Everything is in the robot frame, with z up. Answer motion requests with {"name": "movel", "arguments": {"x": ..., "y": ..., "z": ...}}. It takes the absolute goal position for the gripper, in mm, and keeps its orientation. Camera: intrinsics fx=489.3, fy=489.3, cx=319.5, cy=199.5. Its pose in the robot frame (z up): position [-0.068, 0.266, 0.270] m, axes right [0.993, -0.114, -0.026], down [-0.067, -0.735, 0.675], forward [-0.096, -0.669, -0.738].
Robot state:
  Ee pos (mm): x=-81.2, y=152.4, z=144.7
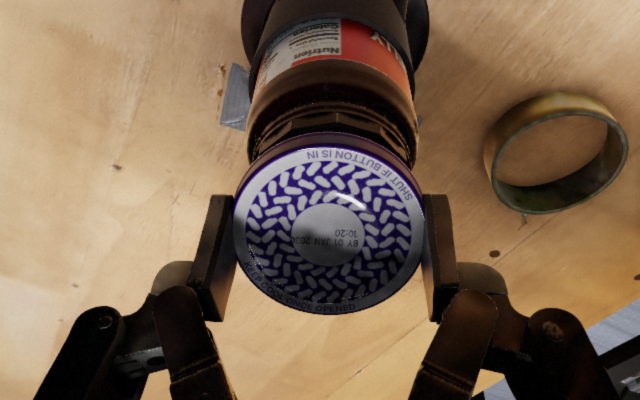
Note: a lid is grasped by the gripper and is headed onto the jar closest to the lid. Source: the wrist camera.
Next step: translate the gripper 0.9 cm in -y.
{"name": "movel", "arguments": {"x": -81.2, "y": 143.4, "z": 144.7}}
